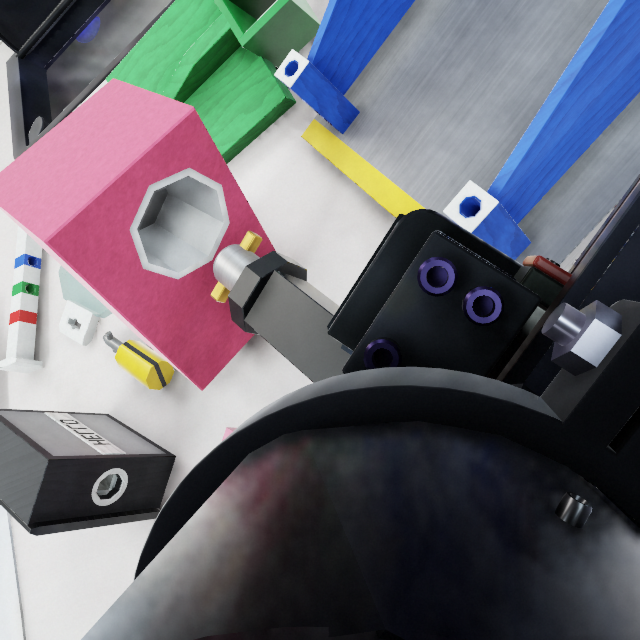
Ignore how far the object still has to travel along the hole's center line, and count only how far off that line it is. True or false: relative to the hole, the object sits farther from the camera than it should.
True
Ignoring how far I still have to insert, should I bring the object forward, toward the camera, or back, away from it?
I should bring it forward.
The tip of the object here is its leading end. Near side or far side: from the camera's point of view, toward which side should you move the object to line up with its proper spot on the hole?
Near side
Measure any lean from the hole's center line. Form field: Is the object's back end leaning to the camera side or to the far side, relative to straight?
The back end leans 4.6° to the far side.
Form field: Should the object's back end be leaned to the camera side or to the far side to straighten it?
The back end should be leaned 4.6° to the camera side.
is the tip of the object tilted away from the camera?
no
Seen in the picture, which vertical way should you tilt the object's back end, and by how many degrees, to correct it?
Up, 6.7°
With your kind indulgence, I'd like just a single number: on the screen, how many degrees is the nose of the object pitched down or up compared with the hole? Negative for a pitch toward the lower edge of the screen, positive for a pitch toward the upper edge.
+6.7°
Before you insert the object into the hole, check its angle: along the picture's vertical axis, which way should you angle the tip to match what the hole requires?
Down
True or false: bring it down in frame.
False
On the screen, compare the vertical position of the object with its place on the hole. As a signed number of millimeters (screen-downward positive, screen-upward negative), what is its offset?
+3 mm
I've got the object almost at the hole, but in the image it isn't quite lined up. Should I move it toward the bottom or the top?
top
